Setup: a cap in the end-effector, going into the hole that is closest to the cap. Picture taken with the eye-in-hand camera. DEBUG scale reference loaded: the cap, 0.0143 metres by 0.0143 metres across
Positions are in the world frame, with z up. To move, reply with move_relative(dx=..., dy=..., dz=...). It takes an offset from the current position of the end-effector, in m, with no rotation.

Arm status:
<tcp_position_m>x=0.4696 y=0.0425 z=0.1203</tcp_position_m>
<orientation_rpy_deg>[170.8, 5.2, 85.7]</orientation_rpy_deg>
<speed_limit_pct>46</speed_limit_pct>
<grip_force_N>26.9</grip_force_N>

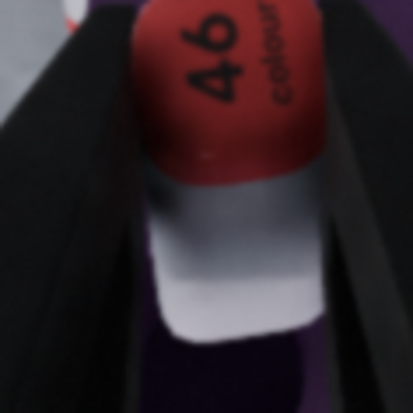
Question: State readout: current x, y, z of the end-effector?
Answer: x=0.4696 y=0.0425 z=0.1203

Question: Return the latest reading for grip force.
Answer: 26.9 N
